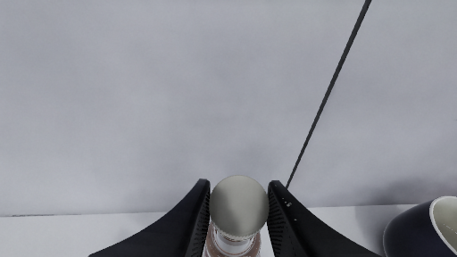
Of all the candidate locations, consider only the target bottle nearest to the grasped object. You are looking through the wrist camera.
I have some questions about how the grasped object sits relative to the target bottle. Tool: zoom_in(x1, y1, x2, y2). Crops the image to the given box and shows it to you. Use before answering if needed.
zoom_in(180, 147, 290, 257)
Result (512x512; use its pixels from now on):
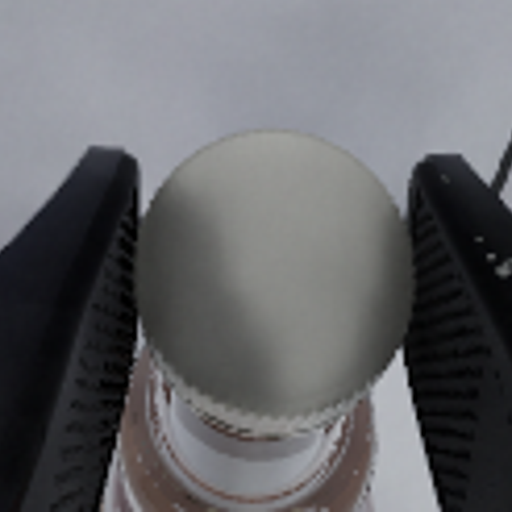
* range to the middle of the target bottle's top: 13.6 cm
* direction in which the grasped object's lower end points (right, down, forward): [0.00, 0.55, 0.84]
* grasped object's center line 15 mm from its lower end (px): (274, 261)
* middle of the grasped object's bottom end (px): (269, 292)
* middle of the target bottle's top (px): (256, 351)
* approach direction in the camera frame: [-0.04, 0.71, 0.70]
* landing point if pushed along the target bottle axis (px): (264, 322)

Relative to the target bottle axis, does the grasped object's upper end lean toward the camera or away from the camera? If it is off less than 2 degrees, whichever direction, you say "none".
toward

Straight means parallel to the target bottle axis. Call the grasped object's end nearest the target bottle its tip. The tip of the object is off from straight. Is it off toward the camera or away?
away
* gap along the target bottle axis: 9 mm

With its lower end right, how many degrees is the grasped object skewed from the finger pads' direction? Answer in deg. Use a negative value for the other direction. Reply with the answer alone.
0
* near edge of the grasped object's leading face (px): (247, 436)

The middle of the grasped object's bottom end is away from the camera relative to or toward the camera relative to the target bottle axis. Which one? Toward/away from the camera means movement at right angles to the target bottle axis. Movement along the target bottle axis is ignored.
away
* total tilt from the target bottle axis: 12 degrees
